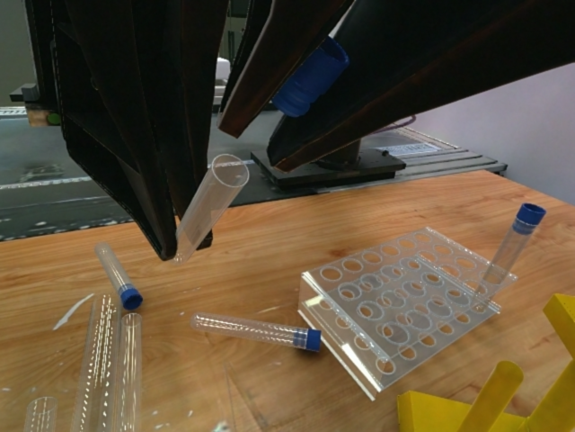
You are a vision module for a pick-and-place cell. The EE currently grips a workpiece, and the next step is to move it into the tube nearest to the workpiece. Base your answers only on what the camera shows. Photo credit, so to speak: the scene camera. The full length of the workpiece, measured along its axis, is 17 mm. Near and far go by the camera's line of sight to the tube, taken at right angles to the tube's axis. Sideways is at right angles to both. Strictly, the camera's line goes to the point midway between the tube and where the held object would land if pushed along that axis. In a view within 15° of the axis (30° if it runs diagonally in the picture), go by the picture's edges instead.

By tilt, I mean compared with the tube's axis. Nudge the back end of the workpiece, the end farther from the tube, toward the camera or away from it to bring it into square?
Toward the camera
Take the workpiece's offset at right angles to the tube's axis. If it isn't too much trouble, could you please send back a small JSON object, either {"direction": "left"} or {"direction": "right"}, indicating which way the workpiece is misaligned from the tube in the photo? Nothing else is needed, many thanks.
{"direction": "right"}
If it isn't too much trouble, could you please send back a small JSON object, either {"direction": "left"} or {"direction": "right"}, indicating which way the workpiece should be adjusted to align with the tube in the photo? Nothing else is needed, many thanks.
{"direction": "left"}
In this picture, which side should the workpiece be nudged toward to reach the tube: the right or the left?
It should be nudged toward the left.
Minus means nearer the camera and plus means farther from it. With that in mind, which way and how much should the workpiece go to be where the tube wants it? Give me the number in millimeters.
-3.0 mm
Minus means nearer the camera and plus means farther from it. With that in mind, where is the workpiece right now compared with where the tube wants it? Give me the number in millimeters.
+3.0 mm
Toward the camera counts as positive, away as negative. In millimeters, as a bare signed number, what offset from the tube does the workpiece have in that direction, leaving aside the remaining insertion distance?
-3.0
